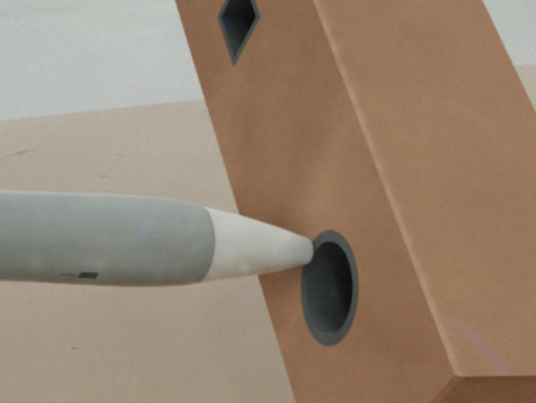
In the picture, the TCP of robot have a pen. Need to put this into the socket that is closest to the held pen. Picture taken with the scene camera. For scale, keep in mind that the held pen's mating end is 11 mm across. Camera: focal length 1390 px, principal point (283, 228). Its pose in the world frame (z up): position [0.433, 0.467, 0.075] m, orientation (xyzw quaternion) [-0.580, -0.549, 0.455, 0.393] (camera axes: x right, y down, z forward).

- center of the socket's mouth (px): (328, 287)
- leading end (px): (307, 251)
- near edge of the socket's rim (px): (352, 289)
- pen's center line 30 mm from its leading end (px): (87, 239)
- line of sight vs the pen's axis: 60 degrees
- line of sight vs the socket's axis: 61 degrees
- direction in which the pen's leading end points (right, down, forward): [0.87, 0.05, 0.48]
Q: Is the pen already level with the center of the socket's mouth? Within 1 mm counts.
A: yes
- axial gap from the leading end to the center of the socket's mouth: 0 mm
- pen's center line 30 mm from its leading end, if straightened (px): (84, 244)
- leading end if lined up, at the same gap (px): (326, 287)
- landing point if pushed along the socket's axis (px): (309, 251)
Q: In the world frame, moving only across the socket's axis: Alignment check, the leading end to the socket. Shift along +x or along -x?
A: +x
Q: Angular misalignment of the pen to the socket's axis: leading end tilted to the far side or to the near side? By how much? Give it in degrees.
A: far side, 1 degree
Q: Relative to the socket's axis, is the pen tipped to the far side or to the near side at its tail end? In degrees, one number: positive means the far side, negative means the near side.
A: -1
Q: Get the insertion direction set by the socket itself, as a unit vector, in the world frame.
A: [-0.45, 0.86, -0.25]
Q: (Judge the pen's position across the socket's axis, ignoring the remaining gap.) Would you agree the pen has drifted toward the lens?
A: No
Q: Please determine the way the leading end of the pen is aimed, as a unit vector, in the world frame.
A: [-0.46, 0.84, -0.27]
